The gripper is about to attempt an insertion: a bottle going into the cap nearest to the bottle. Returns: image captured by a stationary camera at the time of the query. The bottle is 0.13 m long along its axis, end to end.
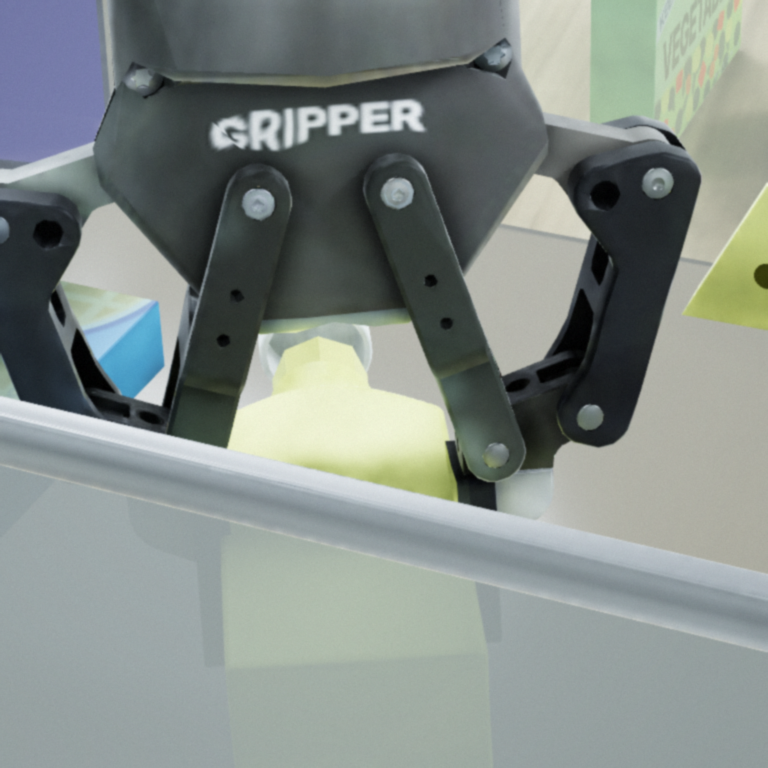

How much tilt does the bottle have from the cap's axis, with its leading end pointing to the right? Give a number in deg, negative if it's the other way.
1

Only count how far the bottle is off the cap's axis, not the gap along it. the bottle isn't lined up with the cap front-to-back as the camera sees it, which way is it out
forward, toward the camera

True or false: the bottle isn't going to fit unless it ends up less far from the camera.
False

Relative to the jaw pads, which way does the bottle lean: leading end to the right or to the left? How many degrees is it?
0 degrees
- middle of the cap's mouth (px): x=315, y=353
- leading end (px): x=319, y=376
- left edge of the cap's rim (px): x=266, y=360
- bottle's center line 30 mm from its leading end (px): x=327, y=448
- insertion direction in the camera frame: [-0.10, -0.53, 0.84]
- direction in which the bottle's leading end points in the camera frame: [-0.08, -0.53, 0.84]
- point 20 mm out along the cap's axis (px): x=322, y=399
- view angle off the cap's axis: 32 degrees
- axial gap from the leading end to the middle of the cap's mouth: 12.8 mm
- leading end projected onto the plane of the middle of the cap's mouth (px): x=315, y=347
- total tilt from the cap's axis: 1 degree
